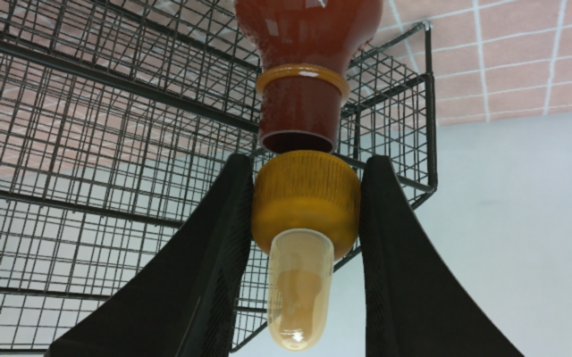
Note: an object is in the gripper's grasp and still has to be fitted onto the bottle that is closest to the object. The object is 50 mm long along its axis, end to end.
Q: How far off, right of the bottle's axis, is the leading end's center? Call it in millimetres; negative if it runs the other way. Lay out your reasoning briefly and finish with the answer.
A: Leading end at [307, 187], bottle at [297, 145]
Gap along the axis ≈ 11.8 mm
Pushed straight on, it lands at [310, 151]
Its miss has a component of 12.9 px right
Scale that way ≈ 3.21 px/mm
Offset = 12.9 / 3.21 = 4.0 mm
Answer: 4.0

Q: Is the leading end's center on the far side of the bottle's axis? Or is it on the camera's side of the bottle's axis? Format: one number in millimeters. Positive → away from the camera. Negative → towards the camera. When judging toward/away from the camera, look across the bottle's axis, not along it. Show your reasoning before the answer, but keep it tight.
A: Leading end at [307, 187], bottle at [297, 145]
Gap along the axis ≈ 11.8 mm
Pushed straight on, it lands at [310, 151]
Its miss has a component of 5.1 px away from the camera
Scale that way ≈ 1.1 px/mm
Offset = 5.1 / 1.1 = 4.6 mm
Answer: 4.6

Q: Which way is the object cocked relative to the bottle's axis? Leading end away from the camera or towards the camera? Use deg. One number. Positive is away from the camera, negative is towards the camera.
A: 28
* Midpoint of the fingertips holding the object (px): [307, 180]
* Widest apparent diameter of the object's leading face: 106 px
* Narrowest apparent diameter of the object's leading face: 71 px
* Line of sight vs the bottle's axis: 70 degrees
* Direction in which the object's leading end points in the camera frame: [0.09, -0.72, 0.69]
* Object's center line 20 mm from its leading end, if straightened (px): [302, 253]
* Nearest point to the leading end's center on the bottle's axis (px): [294, 182]
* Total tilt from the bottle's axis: 28 degrees
